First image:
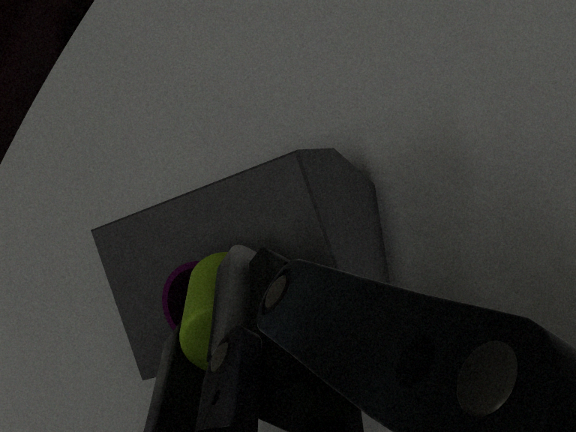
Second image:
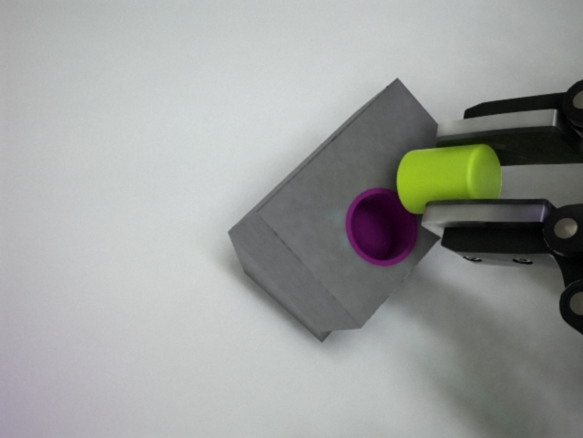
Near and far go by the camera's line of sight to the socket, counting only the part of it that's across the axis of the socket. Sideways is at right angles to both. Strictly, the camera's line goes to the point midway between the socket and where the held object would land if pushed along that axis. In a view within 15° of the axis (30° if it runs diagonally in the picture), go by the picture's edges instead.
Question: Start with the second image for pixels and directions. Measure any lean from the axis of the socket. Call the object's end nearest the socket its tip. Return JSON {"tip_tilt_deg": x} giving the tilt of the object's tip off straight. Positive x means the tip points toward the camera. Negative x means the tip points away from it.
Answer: {"tip_tilt_deg": 21.6}

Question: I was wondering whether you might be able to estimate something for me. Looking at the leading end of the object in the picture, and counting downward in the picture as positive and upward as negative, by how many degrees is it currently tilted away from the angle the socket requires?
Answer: -19.1°

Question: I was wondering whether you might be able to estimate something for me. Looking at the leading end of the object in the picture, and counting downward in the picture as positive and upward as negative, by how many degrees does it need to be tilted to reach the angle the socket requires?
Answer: +19.1°

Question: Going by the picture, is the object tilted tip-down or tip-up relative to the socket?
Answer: tip-up

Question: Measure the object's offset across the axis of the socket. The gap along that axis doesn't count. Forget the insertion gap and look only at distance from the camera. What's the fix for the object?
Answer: Move it toward the camera.

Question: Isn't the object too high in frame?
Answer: Yes
